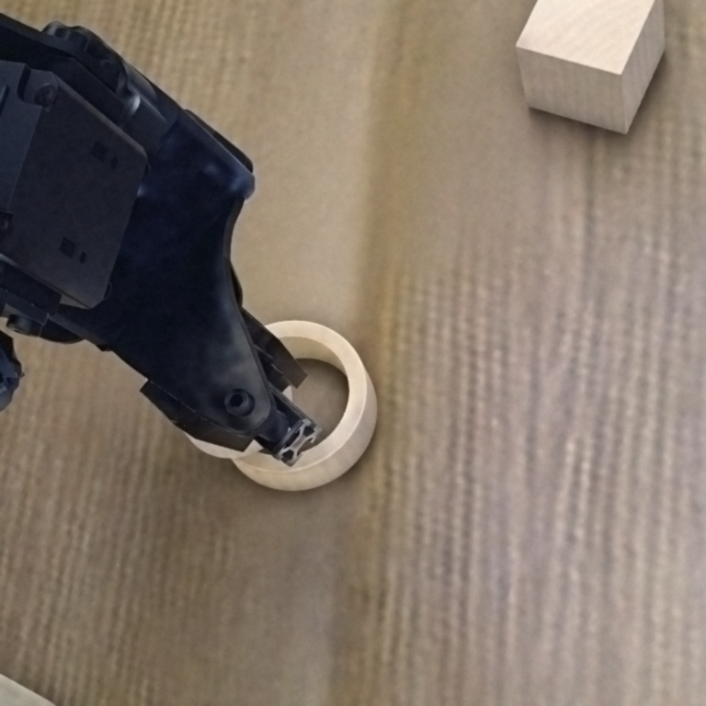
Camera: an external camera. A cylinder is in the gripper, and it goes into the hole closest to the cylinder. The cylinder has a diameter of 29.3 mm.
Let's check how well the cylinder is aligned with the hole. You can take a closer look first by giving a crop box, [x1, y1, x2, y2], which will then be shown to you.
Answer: [0, 210, 430, 640]
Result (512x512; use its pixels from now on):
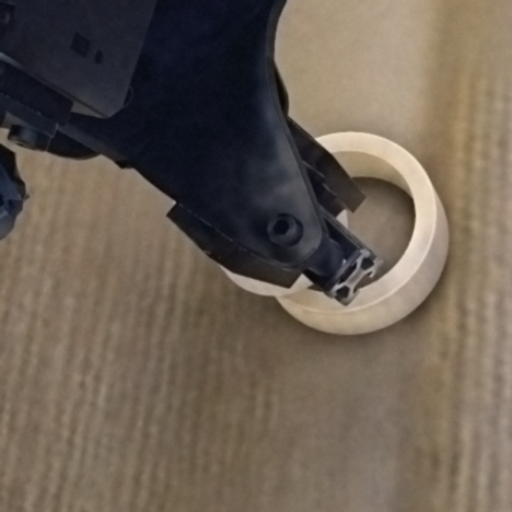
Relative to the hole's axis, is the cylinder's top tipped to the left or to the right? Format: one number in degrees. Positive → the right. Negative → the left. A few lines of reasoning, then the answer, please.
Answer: Bottom at (281, 232)
10 mm back along its center line: (268, 213)
If it were straight, that would be at (268, 214)
The difference has a component of 0.5 px to the left
At about 4.64 px/mm, that's 0.5 / 4.64 = 0.1 mm
Its top leans asin(0.1 / 10) = 1° that way, so its bottom points to the right
=> -1
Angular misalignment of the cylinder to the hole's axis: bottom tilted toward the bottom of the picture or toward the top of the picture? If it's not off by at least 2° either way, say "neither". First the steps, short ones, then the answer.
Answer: Bottom at (281, 232)
10 mm back along its center line: (268, 213)
If it were straight, that would be at (268, 214)
The difference has a component of 0.9 px toward the top of the picture
At about 4.43 px/mm, that's 0.9 / 4.43 = 0.2 mm
Its top leans asin(0.2 / 10) = 1° that way, so its bottom points toward the bottom of the picture
=> neither
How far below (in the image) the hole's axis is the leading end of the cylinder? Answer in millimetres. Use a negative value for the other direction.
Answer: 2.3
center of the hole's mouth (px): (340, 219)
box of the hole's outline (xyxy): [265, 149, 415, 292]
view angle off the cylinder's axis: 28°
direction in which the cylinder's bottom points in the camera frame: [0.21, 0.42, 0.88]
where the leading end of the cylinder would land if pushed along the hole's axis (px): (283, 234)
